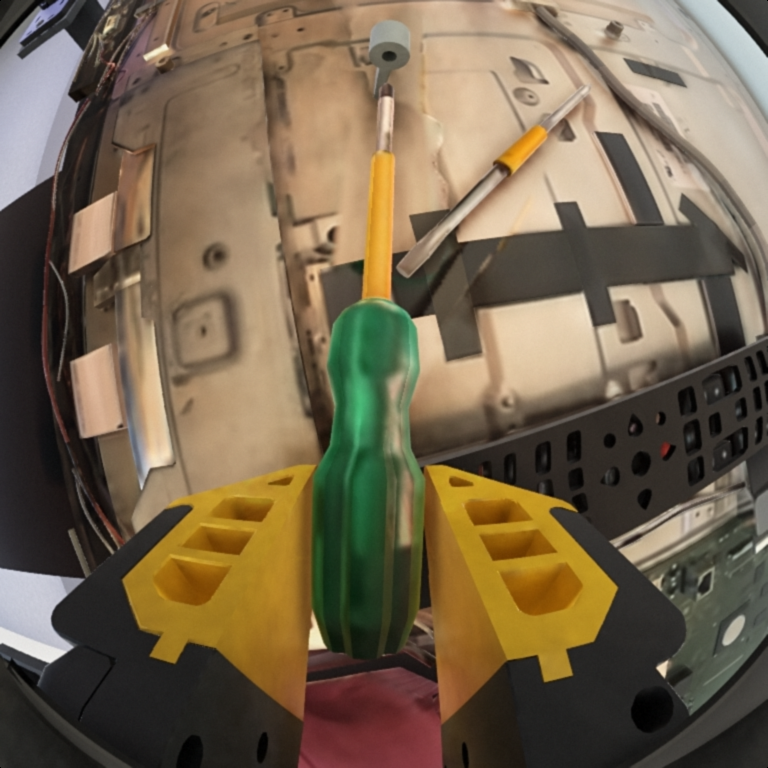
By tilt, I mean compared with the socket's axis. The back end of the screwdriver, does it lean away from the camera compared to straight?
No
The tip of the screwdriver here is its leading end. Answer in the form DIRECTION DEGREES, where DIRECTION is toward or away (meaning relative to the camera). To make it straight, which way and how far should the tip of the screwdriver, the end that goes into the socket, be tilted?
toward 10
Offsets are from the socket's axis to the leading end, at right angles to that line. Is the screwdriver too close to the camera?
Yes.
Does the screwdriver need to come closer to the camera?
No.
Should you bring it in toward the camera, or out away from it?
Out away from it
